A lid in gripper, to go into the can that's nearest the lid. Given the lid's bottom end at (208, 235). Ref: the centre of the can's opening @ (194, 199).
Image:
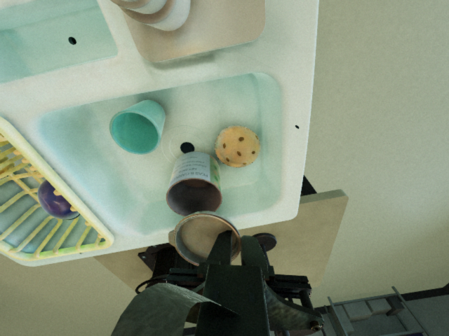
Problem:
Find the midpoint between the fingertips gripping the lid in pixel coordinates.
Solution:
(236, 241)
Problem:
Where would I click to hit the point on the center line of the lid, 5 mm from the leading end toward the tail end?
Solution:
(207, 239)
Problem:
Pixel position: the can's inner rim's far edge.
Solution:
(194, 217)
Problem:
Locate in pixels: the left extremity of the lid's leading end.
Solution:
(179, 232)
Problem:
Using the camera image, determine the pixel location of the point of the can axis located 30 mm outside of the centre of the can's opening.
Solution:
(192, 221)
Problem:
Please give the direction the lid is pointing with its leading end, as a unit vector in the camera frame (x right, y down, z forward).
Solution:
[0.08, -0.36, 0.93]
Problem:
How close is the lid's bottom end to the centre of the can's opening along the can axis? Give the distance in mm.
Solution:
40.9 mm
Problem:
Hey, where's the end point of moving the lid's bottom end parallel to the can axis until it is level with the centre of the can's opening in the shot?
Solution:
(208, 204)
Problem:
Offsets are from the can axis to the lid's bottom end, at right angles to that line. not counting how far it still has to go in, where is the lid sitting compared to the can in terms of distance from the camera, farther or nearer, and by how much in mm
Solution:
farther, 7.9 mm
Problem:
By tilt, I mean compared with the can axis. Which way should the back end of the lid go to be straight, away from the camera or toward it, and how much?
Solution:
Away from the camera, 14 degrees.
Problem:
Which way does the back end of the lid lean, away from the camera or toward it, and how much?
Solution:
Toward the camera, 14 degrees.
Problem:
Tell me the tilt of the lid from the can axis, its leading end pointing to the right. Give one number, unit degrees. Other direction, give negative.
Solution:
11
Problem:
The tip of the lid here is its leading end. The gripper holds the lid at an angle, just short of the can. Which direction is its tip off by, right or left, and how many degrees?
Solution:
Right, 11 degrees
